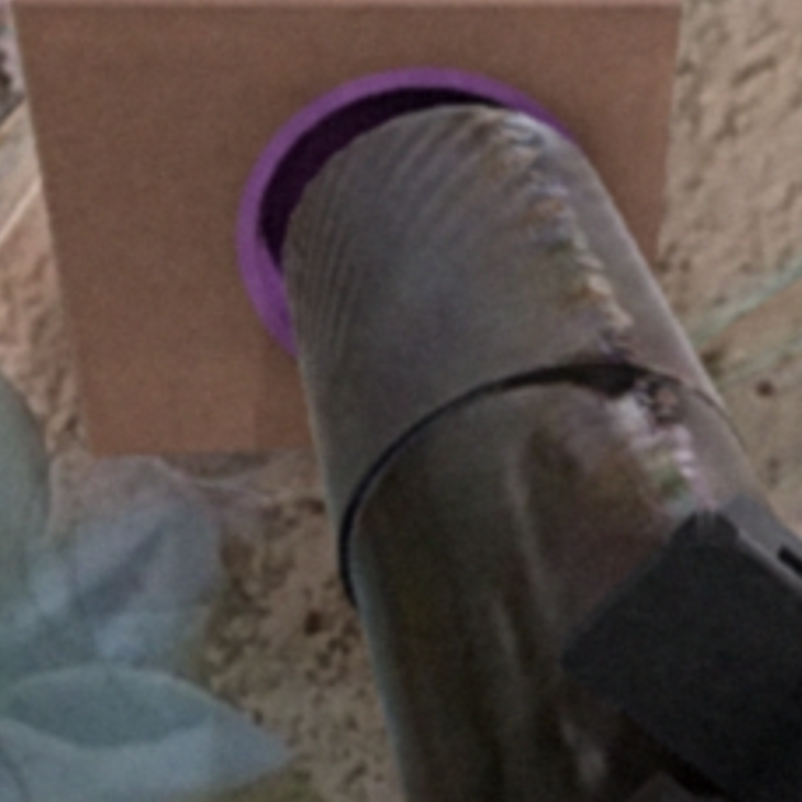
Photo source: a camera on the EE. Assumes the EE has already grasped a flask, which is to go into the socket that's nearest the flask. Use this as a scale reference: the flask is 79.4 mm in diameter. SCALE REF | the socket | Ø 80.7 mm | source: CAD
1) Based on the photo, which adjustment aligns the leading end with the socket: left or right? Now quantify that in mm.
left, 6.0 mm
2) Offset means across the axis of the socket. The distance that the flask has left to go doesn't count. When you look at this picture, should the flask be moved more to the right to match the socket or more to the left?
left
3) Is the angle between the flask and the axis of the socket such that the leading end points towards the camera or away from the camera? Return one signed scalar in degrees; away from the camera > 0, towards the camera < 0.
-6.5
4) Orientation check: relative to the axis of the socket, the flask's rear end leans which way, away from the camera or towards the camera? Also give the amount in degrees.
away, 6.5°
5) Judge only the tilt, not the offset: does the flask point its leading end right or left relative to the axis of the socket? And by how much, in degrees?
left, 6.1°
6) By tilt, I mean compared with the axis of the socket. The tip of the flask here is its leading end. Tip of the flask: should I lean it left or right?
Right.
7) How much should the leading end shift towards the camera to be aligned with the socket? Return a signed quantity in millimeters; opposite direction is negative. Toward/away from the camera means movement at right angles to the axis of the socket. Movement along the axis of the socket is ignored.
-0.1
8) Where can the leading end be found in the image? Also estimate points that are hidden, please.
[451, 257]
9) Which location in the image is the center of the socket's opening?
[424, 246]
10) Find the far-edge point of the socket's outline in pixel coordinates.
[445, 384]
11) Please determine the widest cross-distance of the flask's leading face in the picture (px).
333 px
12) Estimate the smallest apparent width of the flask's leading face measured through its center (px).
276 px
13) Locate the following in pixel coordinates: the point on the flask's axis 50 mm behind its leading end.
[497, 384]
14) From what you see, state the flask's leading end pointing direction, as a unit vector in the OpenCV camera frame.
[-0.23, -0.59, 0.77]
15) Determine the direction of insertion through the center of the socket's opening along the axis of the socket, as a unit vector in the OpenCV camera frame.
[-0.12, -0.52, 0.85]
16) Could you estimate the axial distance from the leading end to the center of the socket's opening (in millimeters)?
7.9 mm
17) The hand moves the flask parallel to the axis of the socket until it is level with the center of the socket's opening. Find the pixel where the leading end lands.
[448, 242]
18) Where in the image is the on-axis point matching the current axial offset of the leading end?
[426, 261]
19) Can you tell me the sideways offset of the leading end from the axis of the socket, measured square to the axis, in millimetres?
6.0 mm
